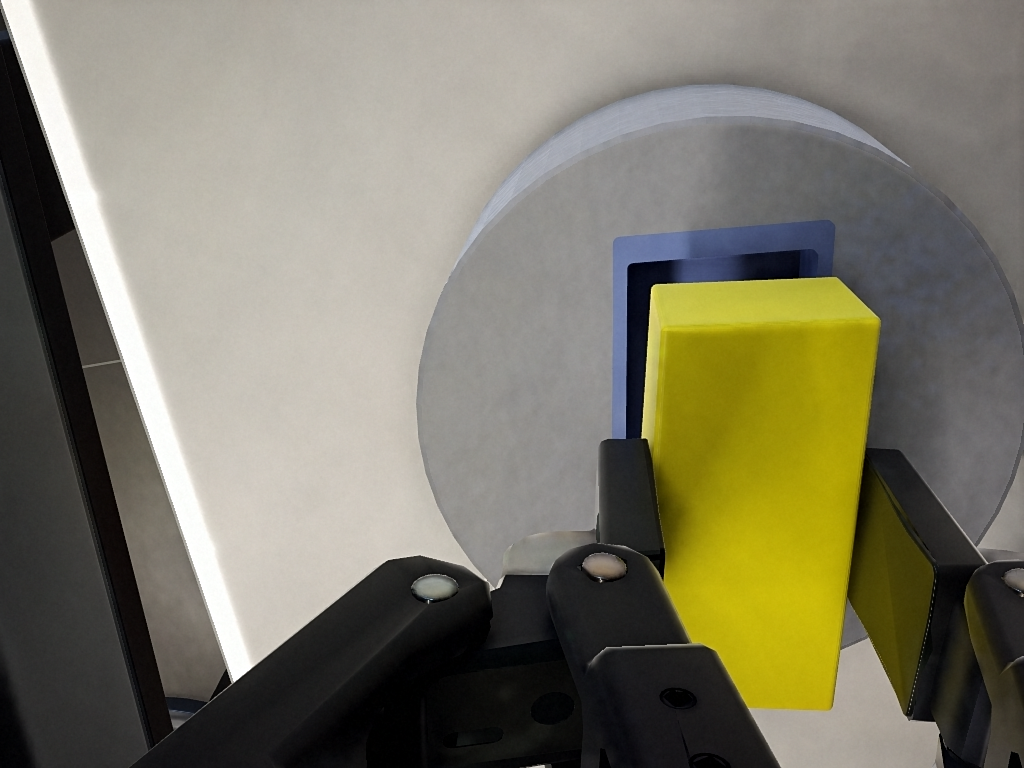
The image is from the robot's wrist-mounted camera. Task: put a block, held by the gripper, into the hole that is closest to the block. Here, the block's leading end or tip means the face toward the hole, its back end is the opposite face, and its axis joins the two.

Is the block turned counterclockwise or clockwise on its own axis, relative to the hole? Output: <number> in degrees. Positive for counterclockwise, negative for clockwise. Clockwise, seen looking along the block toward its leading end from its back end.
-3
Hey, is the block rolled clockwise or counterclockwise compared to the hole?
Clockwise
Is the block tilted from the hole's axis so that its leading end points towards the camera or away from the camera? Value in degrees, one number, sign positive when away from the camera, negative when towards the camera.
3
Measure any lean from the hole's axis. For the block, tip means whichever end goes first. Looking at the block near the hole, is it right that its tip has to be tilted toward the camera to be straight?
Yes
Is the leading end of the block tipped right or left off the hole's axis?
Left
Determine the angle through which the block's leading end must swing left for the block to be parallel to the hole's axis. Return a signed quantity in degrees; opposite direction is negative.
-3
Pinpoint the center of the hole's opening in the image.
[715, 424]
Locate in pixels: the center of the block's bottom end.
[728, 453]
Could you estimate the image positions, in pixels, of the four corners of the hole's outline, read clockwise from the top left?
[627, 253], [819, 251], [795, 580], [624, 577]
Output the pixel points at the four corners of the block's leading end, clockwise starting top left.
[651, 272], [839, 278], [799, 620], [629, 612]
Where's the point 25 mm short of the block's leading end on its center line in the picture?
[751, 517]
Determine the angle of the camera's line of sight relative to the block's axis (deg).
23 degrees
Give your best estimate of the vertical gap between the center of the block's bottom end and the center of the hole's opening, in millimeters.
12.7 mm
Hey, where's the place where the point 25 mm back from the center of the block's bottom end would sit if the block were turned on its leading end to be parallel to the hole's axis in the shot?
[745, 527]
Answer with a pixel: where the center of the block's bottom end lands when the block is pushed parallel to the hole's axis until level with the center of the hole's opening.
[721, 422]
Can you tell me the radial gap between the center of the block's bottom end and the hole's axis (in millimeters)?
1.1 mm
